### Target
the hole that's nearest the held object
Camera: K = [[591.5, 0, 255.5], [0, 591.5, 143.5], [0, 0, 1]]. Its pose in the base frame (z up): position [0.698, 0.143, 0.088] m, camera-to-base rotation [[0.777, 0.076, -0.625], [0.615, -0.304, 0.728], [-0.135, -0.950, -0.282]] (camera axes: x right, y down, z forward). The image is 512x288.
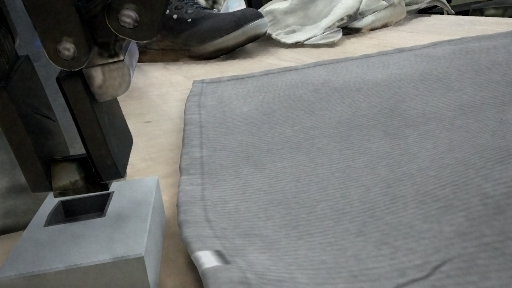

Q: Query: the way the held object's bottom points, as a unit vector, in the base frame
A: [-0.01, -0.02, -1.00]
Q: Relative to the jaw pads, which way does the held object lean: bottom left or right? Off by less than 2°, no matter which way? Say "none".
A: Left
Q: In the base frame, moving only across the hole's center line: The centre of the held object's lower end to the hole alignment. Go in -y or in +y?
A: +y
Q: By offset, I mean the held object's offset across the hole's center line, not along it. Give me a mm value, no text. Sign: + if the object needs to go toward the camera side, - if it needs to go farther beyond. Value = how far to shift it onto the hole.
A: -15
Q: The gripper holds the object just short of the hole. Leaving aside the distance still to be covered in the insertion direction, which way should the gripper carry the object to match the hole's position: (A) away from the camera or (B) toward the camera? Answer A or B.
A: A
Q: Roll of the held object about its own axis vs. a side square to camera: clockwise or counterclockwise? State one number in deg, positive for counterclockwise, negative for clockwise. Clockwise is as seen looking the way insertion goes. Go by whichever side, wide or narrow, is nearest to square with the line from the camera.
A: -15
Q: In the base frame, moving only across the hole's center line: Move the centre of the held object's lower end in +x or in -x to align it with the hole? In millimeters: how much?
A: 15 mm -x
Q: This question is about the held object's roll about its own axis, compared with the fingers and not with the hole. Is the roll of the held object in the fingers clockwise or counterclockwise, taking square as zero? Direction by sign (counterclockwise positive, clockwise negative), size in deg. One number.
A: 6
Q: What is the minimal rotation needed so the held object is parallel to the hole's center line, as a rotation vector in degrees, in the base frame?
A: [1, -1, 0]
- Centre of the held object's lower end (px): [87, 183]
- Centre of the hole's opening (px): [79, 208]
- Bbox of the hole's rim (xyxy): [44, 192, 111, 225]
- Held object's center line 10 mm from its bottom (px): [81, 153]
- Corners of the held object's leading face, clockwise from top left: [67, 176], [119, 169], [109, 191], [51, 199]
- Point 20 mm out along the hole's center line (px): [66, 153]
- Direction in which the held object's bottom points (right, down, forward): [0.12, 0.95, 0.28]
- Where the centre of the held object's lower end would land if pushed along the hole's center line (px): [95, 220]
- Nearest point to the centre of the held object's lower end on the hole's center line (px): [71, 173]
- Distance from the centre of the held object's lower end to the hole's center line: 16 mm
